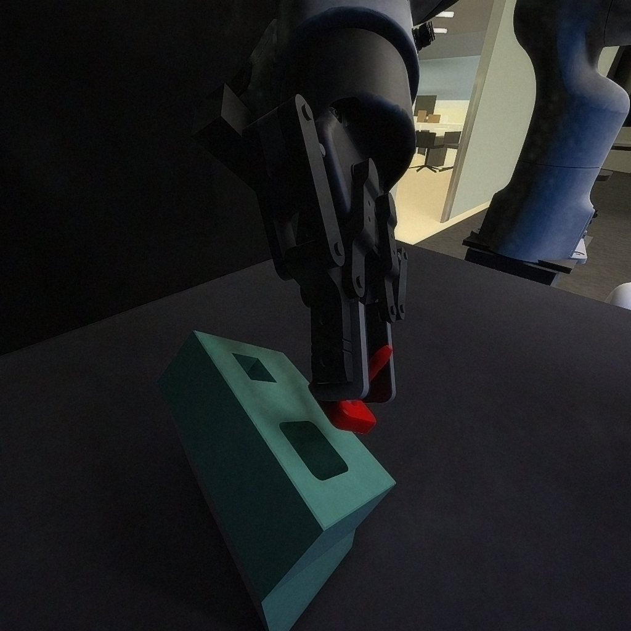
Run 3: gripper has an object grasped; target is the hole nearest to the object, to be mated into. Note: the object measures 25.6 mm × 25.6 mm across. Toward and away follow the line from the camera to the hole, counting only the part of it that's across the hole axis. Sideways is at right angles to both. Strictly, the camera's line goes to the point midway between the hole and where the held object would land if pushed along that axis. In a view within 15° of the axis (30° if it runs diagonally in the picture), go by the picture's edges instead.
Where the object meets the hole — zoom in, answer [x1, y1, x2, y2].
[210, 350, 420, 560]
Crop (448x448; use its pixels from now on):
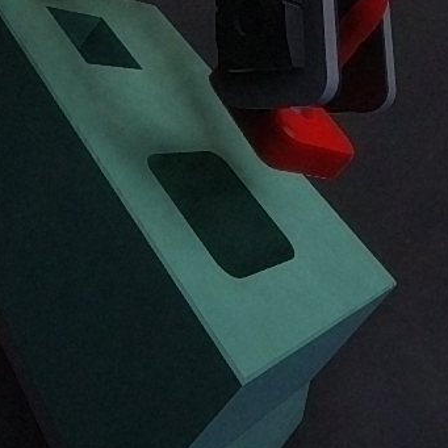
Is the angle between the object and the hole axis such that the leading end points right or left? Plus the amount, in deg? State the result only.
left, 1°
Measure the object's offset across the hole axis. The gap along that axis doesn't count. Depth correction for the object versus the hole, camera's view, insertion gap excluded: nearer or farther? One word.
nearer
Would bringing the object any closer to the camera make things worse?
No
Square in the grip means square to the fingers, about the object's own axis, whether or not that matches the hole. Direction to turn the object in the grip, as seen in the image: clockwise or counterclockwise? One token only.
counterclockwise
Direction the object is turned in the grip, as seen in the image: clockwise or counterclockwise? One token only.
clockwise
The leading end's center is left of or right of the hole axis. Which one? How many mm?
left, 3 mm
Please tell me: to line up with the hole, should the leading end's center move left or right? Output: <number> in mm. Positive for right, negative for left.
3
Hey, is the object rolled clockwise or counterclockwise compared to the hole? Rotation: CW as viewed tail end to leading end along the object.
clockwise
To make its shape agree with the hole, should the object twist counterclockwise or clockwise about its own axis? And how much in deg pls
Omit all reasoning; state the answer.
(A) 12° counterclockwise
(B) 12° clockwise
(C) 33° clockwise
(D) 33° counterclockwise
A
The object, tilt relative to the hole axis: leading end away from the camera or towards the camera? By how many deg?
away, 1°
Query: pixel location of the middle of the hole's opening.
(222, 206)
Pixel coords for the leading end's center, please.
(269, 128)
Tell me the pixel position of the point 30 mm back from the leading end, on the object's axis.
(362, 18)
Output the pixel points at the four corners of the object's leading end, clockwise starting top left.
(199, 73), (272, 96), (338, 184), (264, 171)
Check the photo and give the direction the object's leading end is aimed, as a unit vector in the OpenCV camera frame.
[-0.61, 0.78, 0.16]
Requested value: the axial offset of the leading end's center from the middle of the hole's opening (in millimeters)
18 mm
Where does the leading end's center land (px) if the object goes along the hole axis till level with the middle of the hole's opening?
(215, 194)
